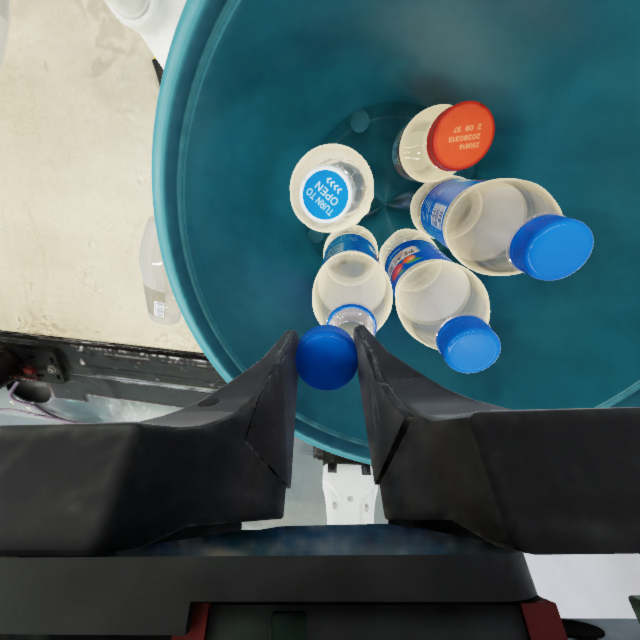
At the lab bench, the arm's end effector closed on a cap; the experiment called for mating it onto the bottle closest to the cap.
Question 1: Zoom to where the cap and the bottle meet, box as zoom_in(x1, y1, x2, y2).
zoom_in(260, 260, 430, 430)
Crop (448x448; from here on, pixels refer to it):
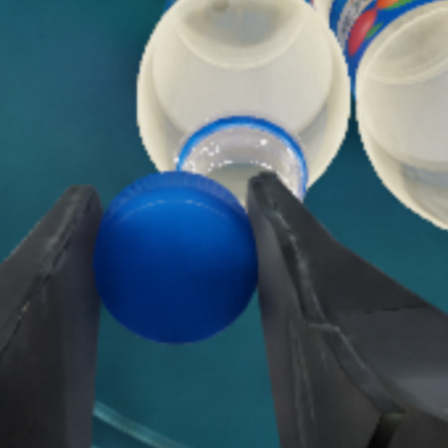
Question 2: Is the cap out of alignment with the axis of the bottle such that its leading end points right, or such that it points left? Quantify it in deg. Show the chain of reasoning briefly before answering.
Leading end at [175, 247]
10 mm back along its center line: [175, 265]
If it were straight, that would be at [171, 277]
The difference has a component of 3.6 px right
At about 5.53 px/mm, that's 3.6 / 5.53 = 0.7 mm
Its rear end leans asin(0.7 / 10) = 4° that way, so its leading end points left
Answer: 4° left
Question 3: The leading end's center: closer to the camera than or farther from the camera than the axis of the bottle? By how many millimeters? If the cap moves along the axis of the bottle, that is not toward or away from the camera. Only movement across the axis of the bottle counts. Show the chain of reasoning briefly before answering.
Leading end at [175, 247], bottle at [241, 207]
Gap along the axis ≈ 21.3 mm
Pushed straight on, it lands at [182, 192]
Its miss has a component of 11.0 px closer to the camera
Scale that way ≈ 3.99 px/mm
Offset = 11.0 / 3.99 = 2.8 mm
Answer: 2.8 mm closer
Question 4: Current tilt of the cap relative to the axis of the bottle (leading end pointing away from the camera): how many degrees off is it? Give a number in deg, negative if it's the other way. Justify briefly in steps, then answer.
If it were straight, the cap would be seen about 34° from end-on
It's seen about 19° from end-on
Its rear end leans 34 - 19 = 15° closer to the camera, so its leading end points farther from the camera
Answer: +15
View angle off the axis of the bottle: 30°
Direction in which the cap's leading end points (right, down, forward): [0.02, -0.22, 0.98]
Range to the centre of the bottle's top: 16.8 cm
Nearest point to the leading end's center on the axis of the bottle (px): [241, 263]
